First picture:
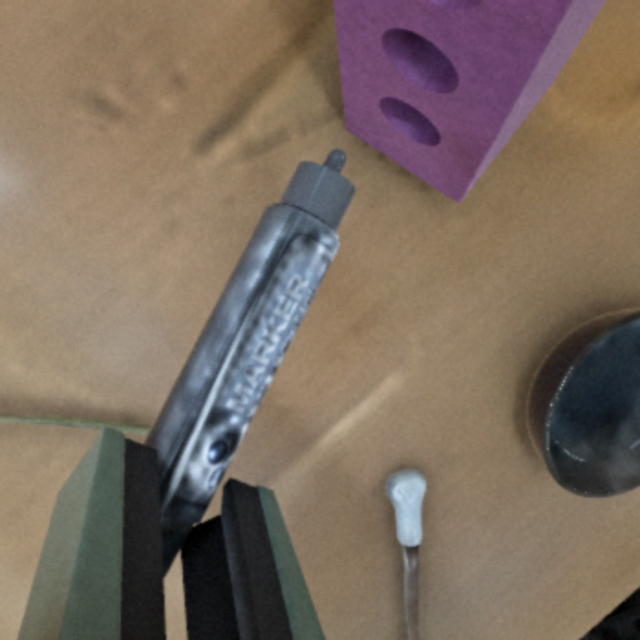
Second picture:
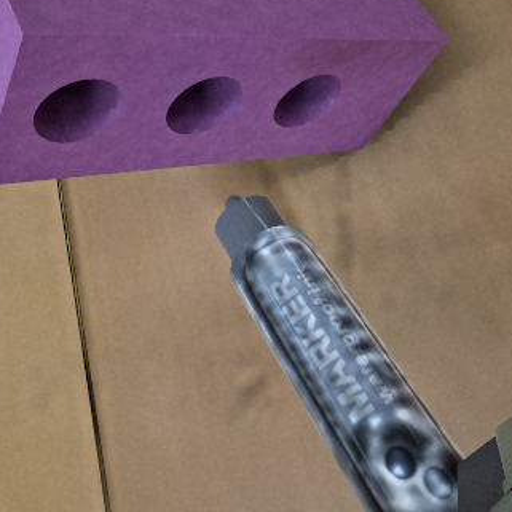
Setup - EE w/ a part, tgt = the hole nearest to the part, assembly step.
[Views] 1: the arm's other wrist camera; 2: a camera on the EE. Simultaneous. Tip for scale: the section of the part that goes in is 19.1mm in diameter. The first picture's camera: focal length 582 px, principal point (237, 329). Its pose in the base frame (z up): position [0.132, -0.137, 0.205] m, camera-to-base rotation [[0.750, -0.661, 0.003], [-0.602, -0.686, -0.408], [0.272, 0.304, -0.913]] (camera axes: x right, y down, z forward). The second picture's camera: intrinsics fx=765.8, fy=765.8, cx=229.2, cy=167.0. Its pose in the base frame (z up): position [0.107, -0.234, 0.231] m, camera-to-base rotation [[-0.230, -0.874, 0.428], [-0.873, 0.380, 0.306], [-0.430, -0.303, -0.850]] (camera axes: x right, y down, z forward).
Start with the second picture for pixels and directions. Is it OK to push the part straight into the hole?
Not yet. Swing the part's back end 4° left and 11° farther from the camera, pivoting on its leading end. Move the part 5.2 mm right and 3.3 mm farther from the camera. Then guide it straight in.

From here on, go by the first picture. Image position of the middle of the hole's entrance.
(419, 62)

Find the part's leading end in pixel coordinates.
(341, 150)

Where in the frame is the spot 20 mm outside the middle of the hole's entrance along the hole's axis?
(366, 133)

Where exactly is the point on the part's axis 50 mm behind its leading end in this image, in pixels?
(241, 346)

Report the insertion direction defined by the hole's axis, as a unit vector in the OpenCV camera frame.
[0.60, -0.80, -0.09]

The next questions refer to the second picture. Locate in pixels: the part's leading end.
(230, 198)

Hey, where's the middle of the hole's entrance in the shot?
(204, 106)

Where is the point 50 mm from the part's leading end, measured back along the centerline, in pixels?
(342, 373)

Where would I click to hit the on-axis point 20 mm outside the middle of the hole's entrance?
(238, 167)

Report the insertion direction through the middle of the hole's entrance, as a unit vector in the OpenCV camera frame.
[-0.42, -0.77, 0.49]

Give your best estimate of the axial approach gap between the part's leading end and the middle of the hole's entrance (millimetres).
28.0 mm

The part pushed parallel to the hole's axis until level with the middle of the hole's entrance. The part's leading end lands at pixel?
(183, 109)

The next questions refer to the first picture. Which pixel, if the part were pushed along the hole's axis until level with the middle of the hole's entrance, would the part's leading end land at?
(418, 46)
